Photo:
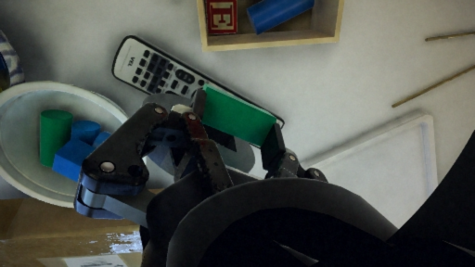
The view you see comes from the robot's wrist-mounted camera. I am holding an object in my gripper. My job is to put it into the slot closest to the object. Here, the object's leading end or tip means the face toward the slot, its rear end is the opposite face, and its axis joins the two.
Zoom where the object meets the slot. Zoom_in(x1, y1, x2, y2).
zoom_in(150, 60, 310, 220)
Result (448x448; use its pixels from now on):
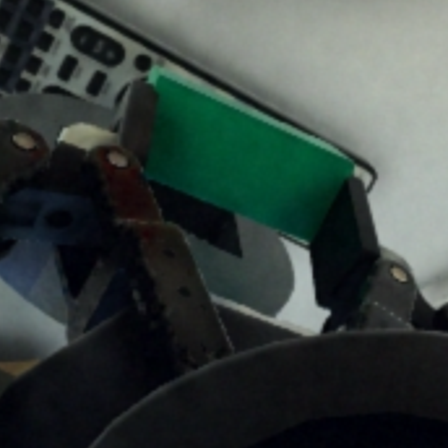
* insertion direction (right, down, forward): [-0.53, 0.77, 0.35]
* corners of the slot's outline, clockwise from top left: (61, 125), (234, 212), (243, 260), (46, 166)
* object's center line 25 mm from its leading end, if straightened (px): (261, 126)
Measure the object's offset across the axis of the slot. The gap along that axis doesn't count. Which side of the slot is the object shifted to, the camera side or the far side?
The camera side, 7.7 mm.
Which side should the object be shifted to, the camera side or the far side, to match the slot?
The far side, 7.7 mm.
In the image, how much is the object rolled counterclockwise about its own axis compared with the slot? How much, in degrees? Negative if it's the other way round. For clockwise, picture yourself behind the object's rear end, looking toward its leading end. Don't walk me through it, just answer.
-1
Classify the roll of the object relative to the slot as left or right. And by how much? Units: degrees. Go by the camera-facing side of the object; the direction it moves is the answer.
left, 1°
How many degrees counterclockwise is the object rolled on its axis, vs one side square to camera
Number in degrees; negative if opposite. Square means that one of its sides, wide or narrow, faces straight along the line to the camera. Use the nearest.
+14
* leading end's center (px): (214, 195)
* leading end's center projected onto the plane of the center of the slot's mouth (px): (192, 230)
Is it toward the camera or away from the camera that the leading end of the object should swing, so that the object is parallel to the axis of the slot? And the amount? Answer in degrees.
away, 9°
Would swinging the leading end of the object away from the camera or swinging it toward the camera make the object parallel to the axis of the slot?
away
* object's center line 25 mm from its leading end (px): (251, 118)
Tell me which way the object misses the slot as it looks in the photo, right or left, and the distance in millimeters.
Right, 16.7 millimeters
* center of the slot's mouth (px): (151, 192)
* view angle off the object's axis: 77°
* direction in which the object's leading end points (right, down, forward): [-0.43, 0.88, 0.21]
